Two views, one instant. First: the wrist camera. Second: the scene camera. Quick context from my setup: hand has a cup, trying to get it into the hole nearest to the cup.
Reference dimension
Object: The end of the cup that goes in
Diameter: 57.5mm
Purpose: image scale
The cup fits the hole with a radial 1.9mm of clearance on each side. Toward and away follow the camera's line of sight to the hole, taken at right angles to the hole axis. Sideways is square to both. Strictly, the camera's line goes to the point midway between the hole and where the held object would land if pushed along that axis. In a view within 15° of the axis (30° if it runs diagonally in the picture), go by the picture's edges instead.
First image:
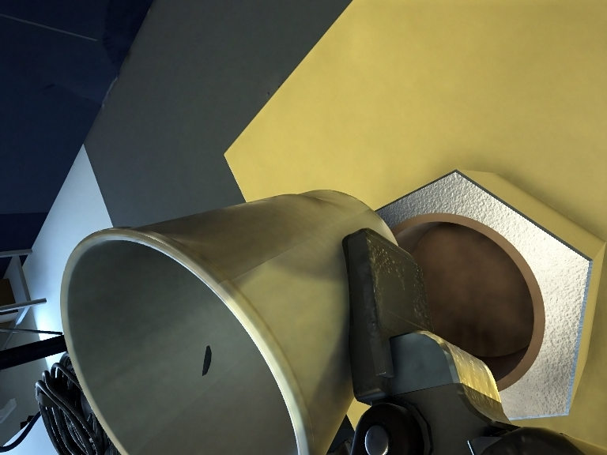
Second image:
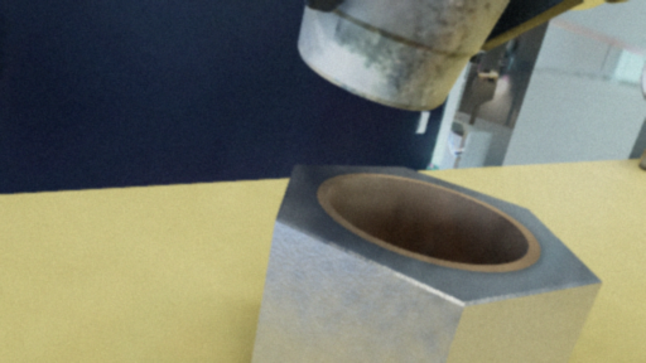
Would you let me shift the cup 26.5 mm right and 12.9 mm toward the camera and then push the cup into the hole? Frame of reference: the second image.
No. Swing the cup's rear end 10° left and 10° away from the camera, pivoting on its leading end. Then make that move, and slide it straight in.
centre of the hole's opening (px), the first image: (441, 304)
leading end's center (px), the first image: (334, 260)
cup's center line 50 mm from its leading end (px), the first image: (236, 337)
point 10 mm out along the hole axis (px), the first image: (430, 310)
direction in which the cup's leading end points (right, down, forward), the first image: [0.52, -0.29, 0.81]
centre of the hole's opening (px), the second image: (424, 212)
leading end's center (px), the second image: (369, 75)
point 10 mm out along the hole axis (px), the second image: (433, 182)
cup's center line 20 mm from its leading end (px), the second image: (394, 12)
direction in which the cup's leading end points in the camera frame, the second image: [-0.32, 0.81, 0.50]
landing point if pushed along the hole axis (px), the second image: (346, 180)
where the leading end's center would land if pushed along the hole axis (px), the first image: (386, 248)
